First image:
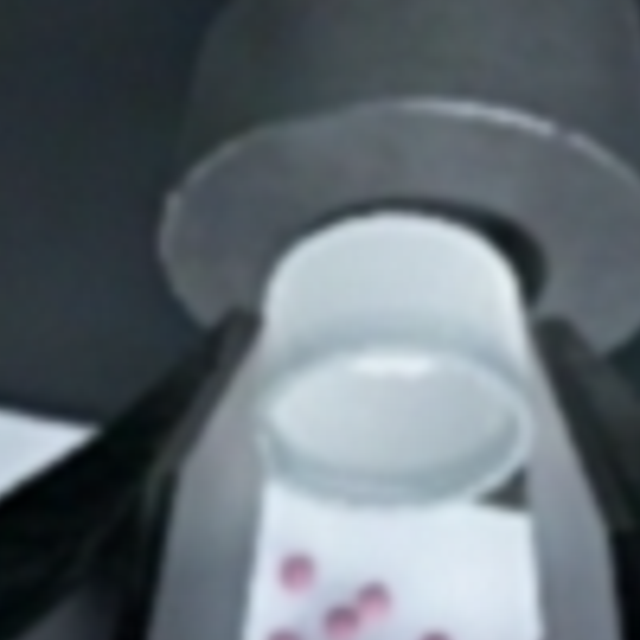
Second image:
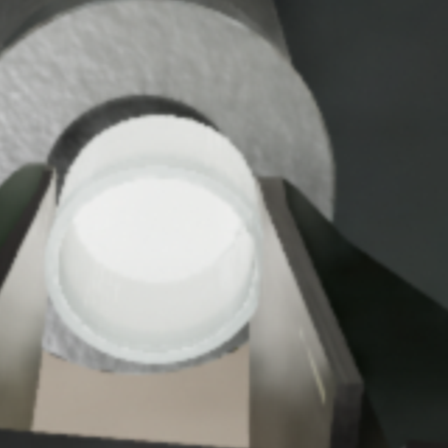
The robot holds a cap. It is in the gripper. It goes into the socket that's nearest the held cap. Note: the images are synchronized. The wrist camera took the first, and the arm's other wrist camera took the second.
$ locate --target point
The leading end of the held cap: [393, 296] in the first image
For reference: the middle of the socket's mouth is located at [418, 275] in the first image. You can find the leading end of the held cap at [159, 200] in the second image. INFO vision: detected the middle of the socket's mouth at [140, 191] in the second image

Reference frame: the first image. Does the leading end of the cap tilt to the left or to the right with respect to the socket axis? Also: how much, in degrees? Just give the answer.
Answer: 2° left

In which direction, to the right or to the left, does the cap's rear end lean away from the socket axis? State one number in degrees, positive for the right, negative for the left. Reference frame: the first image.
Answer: +2

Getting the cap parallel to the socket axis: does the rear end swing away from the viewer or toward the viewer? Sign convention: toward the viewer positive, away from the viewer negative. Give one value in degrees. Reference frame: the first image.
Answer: -8

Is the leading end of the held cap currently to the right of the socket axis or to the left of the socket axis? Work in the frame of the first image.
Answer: Left

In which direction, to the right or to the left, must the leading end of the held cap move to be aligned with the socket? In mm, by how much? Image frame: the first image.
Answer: 3.0 mm right
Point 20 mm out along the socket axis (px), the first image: [412, 419]
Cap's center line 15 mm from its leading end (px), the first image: [391, 395]
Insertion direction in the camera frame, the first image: [0.02, -0.75, 0.66]
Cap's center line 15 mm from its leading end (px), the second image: [157, 245]
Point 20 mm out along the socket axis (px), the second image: [141, 232]
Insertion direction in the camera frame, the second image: [-0.01, -0.13, 0.99]
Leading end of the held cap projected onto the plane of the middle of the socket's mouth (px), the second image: [158, 193]
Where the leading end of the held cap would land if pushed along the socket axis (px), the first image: [394, 273]
